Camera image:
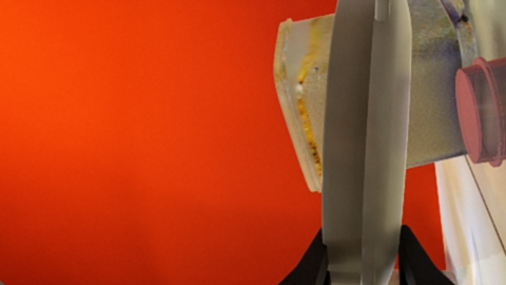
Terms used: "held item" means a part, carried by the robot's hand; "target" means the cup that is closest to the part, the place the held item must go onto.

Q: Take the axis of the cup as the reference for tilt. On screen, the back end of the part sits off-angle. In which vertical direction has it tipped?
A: Up
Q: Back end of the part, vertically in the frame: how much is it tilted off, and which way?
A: 14°, up
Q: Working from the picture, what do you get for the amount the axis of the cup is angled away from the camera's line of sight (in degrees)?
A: 80 degrees
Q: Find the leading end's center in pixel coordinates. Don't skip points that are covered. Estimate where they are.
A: (402, 143)
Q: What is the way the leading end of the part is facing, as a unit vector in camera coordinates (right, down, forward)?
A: [0.99, 0.06, -0.12]
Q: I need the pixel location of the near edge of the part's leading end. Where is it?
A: (408, 144)
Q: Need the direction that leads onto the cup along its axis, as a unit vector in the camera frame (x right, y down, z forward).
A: [0.97, -0.18, -0.13]
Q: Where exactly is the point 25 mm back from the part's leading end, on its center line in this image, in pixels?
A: (344, 140)
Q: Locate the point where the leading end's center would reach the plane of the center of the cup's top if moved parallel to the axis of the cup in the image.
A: (469, 130)
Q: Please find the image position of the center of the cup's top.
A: (466, 117)
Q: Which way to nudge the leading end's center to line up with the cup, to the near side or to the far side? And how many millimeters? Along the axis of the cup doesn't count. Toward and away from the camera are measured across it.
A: Hard to tell from this view: probably between 7 mm to the near side and 3 mm to the far side. A closer look or another angle would help.
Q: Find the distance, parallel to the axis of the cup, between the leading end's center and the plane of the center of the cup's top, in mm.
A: 28 mm
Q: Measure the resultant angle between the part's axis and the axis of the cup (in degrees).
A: 14 degrees
